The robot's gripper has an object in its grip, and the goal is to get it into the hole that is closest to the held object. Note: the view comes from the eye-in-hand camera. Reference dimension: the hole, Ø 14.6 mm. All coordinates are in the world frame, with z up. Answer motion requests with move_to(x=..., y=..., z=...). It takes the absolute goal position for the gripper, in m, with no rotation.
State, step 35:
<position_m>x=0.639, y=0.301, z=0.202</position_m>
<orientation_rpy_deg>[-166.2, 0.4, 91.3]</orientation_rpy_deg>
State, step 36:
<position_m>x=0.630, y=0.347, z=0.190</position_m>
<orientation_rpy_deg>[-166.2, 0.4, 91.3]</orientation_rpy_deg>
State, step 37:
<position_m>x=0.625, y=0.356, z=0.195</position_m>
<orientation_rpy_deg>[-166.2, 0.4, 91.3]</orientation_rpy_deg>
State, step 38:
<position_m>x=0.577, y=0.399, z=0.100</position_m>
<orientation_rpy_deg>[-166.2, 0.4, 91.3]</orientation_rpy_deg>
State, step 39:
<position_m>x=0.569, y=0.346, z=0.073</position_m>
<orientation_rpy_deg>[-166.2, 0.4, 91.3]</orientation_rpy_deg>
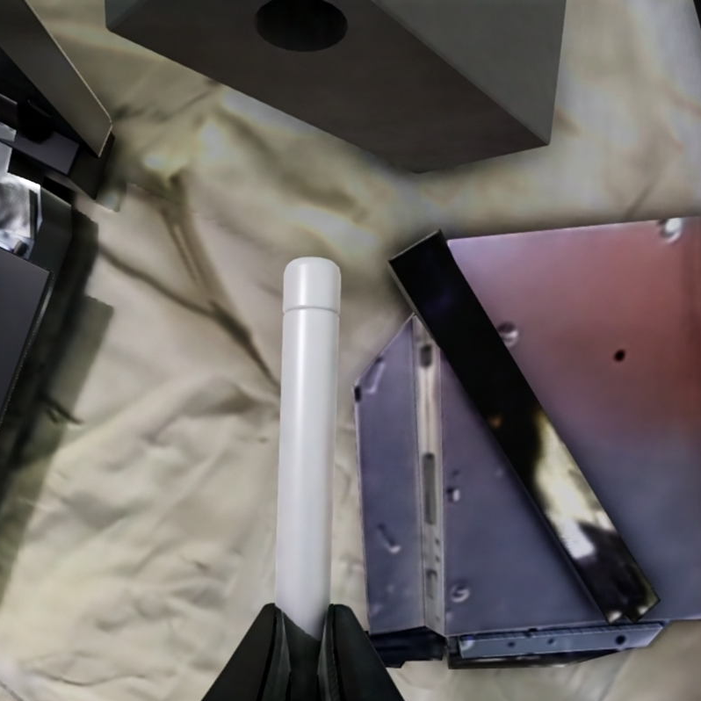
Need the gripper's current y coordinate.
0.346

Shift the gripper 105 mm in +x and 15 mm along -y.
move_to(x=0.674, y=0.331, z=0.073)
